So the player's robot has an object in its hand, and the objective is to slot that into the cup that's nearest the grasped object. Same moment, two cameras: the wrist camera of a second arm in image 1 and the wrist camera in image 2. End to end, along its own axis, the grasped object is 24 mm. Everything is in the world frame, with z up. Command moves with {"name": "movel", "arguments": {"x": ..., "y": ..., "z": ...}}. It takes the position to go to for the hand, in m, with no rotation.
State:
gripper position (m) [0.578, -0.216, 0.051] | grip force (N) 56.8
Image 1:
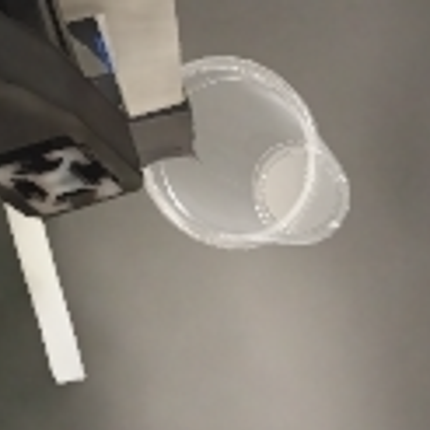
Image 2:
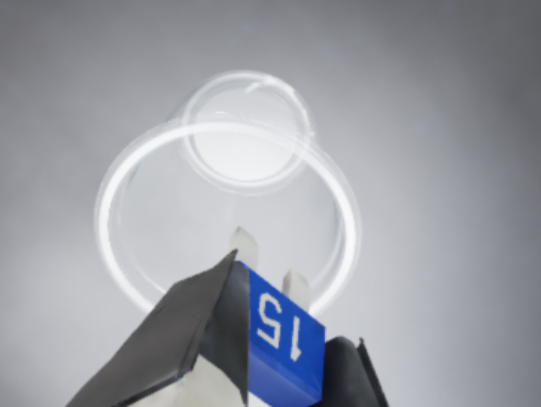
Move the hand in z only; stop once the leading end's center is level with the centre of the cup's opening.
{"name": "movel", "arguments": {"x": 0.578, "y": -0.216, "z": 0.048}}
